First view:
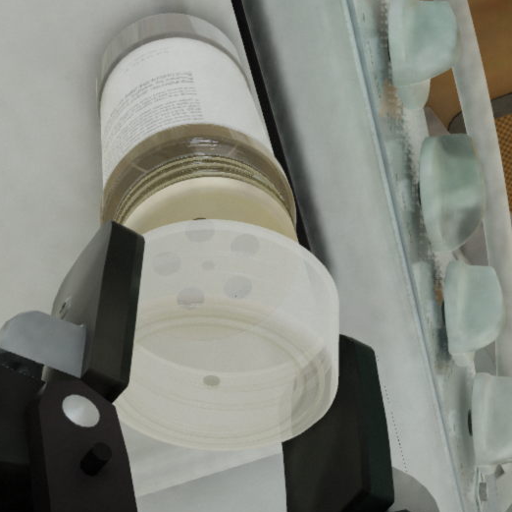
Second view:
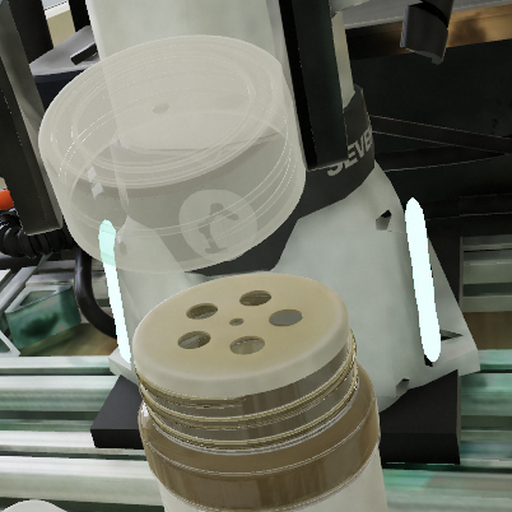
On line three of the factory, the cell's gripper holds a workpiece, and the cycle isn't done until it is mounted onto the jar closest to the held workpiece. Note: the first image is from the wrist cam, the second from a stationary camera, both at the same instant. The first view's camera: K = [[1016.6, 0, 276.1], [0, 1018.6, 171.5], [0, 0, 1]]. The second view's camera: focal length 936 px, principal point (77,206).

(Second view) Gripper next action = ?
Swing the workpiece's rear end 19.7 degrees further from the camera, pivoting on its leading end. Shift the workpiece 0.004 m to the right and 0.006 m nearer to the camera. Then slide it straight on.
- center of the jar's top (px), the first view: (208,266)
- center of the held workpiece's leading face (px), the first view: (220,303)
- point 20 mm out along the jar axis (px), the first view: (218,320)
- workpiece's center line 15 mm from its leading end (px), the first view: (213,368)
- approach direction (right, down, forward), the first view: [-0.16, -0.44, 0.88]
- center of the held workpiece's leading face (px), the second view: (181,185)
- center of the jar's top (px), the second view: (236,320)
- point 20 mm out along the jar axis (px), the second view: (214,221)
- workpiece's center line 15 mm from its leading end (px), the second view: (163,119)
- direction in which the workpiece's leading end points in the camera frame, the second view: [0.27, 0.73, 0.63]
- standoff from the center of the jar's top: 0.026 m
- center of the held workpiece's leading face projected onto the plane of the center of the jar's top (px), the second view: (209,309)
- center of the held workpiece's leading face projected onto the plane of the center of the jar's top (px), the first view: (206,234)
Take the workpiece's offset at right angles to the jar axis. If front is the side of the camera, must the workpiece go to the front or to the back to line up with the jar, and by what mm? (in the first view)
To the back, 8 mm.
